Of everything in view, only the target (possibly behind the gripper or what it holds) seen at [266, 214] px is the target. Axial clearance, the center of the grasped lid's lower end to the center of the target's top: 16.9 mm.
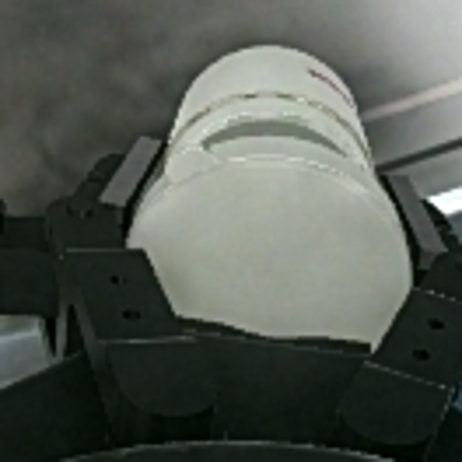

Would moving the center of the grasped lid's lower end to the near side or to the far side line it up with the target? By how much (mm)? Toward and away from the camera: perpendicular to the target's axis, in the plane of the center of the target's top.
2.0 mm to the near side

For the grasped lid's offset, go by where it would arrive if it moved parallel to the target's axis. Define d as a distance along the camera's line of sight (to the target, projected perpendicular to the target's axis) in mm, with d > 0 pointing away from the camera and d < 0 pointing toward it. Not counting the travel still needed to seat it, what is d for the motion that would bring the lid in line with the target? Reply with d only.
-2.0
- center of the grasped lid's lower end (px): (266, 263)
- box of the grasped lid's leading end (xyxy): [127, 135, 404, 374]
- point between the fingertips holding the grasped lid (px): (267, 202)
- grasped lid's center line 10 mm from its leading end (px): (265, 291)
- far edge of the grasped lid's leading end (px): (262, 374)
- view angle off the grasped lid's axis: 29.9 degrees
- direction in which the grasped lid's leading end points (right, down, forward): [0.10, -0.23, 0.97]
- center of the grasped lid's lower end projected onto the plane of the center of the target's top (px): (267, 222)
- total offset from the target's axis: 2.0 mm
